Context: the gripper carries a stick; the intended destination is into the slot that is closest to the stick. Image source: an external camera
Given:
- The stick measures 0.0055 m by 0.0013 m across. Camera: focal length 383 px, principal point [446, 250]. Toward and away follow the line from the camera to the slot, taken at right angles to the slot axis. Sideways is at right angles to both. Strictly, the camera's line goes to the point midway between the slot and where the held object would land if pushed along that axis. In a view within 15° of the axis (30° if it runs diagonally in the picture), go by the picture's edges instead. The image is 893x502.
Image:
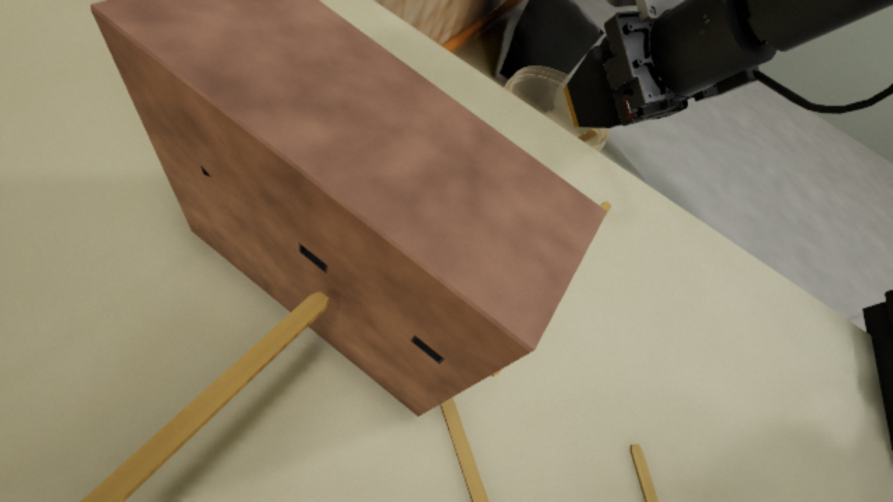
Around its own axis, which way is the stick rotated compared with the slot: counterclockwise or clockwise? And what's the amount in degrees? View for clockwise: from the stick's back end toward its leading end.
Hard to tell from this view: somewhere between 3 degrees clockwise and 27 degrees counterclockwise. I'd look again from closer, or from another side.
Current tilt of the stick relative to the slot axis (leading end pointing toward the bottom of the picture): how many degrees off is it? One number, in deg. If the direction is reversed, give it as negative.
1
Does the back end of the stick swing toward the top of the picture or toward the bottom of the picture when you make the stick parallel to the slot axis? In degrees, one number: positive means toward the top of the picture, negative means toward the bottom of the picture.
-1
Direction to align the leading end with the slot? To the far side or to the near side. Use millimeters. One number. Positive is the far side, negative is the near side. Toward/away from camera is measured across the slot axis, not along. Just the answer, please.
1
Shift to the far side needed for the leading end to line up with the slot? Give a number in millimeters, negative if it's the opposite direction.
1
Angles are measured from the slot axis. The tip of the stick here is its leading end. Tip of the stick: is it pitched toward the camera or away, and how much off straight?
Toward, 2°
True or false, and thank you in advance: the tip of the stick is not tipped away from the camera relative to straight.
True
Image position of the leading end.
[324, 295]
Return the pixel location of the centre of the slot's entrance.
[313, 258]
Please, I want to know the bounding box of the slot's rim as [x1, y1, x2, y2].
[301, 245, 325, 271]
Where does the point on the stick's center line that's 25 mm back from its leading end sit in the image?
[241, 372]
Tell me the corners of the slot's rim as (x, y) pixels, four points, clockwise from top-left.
[301, 245], [325, 264], [324, 271], [301, 252]
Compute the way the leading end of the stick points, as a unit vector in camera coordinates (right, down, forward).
[0.56, -0.62, 0.55]
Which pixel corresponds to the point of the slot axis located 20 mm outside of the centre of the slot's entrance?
[250, 312]
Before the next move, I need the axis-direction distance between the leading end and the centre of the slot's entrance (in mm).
5 mm
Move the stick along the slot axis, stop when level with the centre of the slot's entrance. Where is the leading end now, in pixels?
[338, 282]
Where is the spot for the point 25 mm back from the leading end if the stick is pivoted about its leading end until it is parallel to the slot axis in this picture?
[243, 374]
